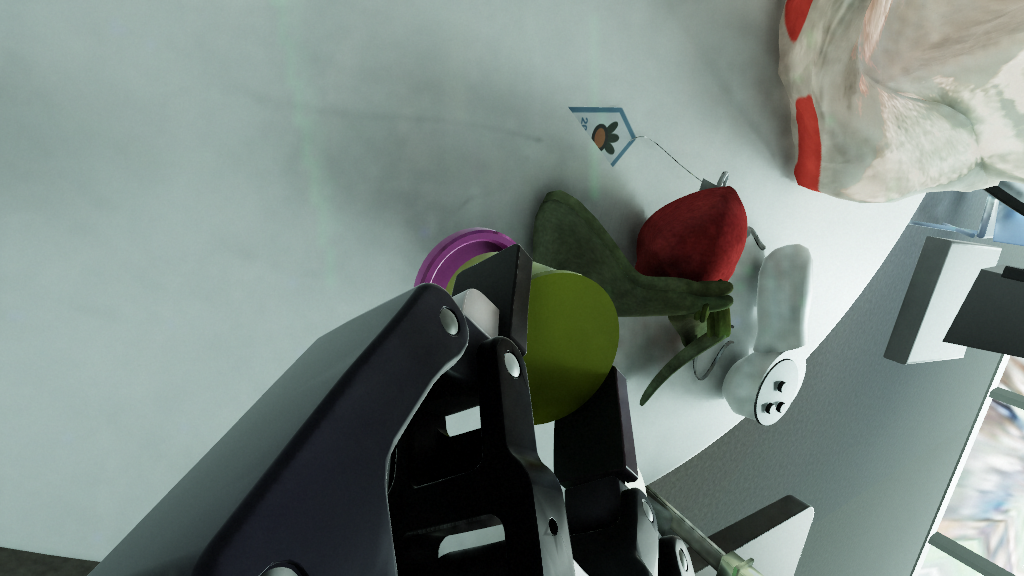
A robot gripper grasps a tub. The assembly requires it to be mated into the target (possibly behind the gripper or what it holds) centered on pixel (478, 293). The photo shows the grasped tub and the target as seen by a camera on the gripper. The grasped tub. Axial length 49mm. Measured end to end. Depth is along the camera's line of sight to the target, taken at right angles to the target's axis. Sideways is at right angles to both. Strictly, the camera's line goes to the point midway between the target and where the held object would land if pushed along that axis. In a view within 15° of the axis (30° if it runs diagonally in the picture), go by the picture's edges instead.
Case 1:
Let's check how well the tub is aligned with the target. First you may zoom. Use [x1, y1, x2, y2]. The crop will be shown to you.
[410, 140, 660, 390]
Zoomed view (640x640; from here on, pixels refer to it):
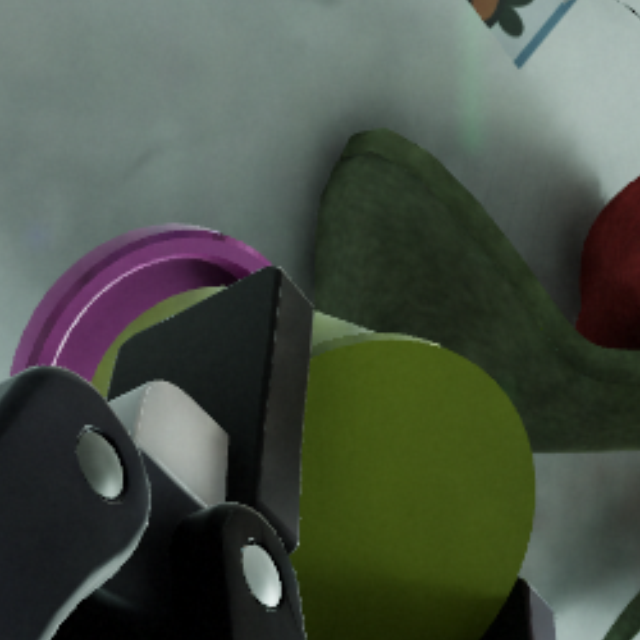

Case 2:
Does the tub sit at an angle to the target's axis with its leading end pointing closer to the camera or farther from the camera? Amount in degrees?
8° farther

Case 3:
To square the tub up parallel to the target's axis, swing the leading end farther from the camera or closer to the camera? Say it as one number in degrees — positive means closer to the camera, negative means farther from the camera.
8

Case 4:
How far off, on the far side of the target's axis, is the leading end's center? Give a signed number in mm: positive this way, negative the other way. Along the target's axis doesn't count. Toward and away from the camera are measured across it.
-3.0

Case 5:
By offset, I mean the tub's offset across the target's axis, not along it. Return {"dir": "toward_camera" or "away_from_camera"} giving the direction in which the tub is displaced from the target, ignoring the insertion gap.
{"dir": "toward_camera"}

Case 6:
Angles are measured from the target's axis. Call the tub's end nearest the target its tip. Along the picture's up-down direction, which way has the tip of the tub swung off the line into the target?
Upward

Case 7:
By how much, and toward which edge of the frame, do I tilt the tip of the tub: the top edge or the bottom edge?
4° toward the bottom edge

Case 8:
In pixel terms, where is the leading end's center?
(203, 409)

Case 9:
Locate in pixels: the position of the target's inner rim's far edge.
(265, 449)

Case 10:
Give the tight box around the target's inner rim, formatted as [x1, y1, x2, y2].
[46, 256, 289, 520]

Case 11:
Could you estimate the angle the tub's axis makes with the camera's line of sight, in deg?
30

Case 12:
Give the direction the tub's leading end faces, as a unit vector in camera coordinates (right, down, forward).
[-0.41, -0.30, 0.86]

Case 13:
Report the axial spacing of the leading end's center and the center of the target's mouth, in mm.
12.3

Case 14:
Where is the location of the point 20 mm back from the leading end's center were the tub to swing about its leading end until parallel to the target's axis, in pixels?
(282, 458)

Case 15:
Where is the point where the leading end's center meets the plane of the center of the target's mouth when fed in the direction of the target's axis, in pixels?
(161, 383)

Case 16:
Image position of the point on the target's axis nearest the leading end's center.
(217, 419)
